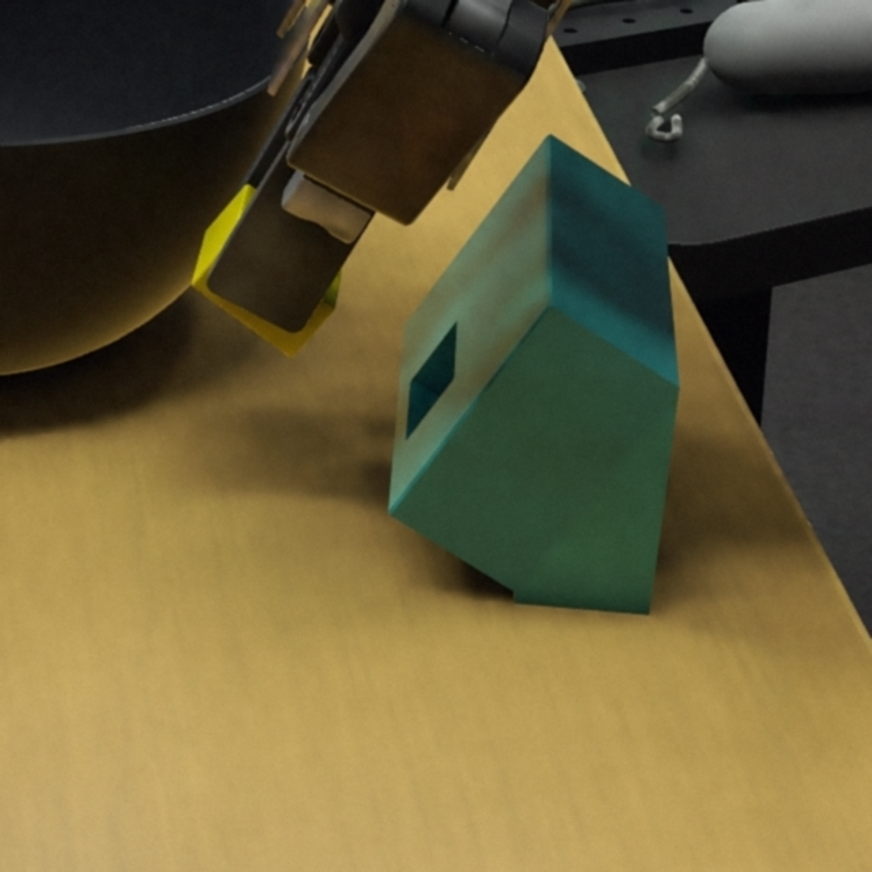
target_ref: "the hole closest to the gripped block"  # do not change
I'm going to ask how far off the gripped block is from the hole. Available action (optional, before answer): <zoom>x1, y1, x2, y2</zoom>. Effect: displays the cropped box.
<zoom>130, 170, 480, 520</zoom>
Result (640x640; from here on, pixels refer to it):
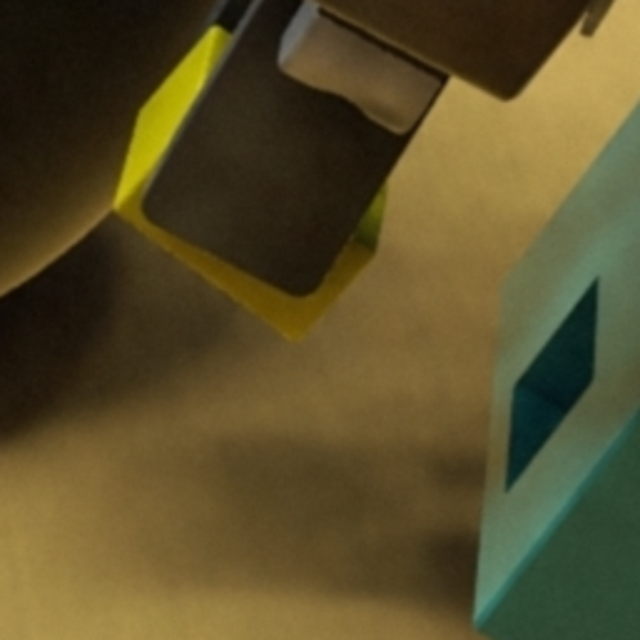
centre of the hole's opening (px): (552,383)
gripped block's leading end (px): (347,249)
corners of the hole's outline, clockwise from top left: (599,273), (593,380), (504,497), (512,386)
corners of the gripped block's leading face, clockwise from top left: (396,154), (378,255), (296,346), (317,243)
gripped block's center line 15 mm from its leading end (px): (242,172)
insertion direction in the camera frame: [0.83, 0.51, 0.24]
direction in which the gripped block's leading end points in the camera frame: [0.78, 0.57, 0.26]

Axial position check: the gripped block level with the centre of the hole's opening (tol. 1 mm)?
no
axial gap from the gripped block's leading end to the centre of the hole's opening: 26.7 mm
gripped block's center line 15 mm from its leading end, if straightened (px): (236,179)
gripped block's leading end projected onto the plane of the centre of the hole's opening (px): (542,371)

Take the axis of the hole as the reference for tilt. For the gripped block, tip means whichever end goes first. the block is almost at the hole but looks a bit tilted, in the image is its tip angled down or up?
its tip is angled down.

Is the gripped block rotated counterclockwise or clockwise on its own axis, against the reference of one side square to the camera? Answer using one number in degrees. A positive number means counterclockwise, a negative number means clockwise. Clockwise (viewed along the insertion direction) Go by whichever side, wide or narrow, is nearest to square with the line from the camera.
-25

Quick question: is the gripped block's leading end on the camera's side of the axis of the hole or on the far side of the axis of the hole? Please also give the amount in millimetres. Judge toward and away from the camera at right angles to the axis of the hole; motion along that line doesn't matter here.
7.8 mm to the far side

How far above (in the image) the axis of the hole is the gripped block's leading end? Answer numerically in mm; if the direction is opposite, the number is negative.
0.6

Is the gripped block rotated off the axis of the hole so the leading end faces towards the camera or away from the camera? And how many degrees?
2° away

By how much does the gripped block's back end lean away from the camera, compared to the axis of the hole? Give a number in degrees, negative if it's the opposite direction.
-2
